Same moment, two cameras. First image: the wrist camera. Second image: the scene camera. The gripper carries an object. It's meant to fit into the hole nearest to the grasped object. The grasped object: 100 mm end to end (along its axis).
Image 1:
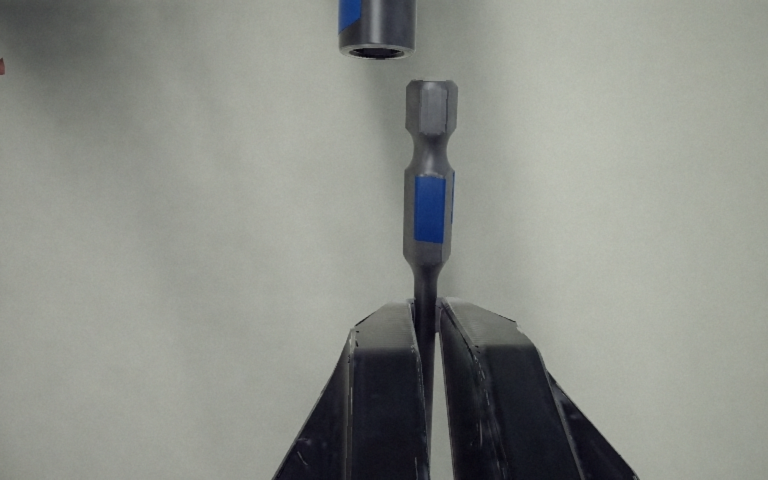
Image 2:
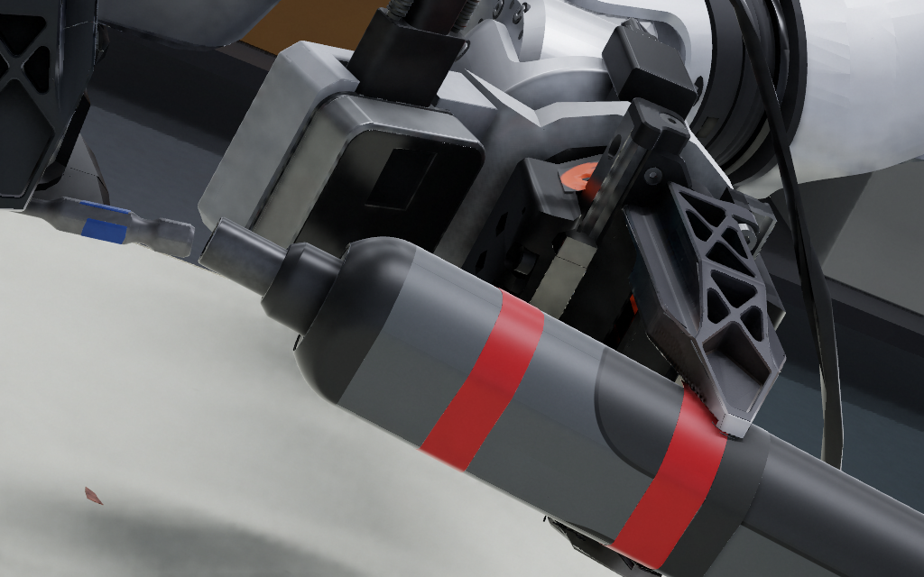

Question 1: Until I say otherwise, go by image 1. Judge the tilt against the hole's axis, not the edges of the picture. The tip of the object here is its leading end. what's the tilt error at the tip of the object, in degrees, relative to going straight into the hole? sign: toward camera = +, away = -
+15°
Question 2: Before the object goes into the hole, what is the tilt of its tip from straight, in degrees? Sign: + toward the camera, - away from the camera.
+15°
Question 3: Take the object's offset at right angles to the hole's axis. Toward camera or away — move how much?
2 mm toward the camera.
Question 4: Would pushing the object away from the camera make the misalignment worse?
Yes
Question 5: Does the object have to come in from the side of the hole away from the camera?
Yes
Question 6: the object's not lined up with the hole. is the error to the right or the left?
to the right
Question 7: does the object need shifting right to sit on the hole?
no
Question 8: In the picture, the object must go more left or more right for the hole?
More left
